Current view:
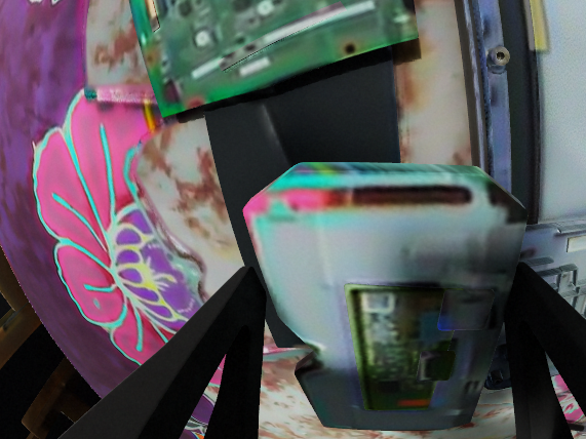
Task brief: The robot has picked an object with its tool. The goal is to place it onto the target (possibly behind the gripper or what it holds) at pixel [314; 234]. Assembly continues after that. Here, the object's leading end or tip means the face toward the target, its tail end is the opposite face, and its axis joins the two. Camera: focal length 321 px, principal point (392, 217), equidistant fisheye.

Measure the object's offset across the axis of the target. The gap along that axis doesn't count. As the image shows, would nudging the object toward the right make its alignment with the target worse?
Yes
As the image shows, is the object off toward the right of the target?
Yes
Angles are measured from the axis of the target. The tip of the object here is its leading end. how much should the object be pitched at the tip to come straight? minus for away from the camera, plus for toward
-2°
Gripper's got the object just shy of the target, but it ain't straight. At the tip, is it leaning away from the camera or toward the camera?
Toward
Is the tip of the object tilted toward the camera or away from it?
toward
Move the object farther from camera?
No
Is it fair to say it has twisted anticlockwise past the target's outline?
No
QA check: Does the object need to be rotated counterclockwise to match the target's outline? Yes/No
Yes
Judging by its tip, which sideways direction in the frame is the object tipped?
Right
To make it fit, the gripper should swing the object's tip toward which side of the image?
Left
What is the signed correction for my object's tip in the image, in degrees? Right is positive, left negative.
-2°
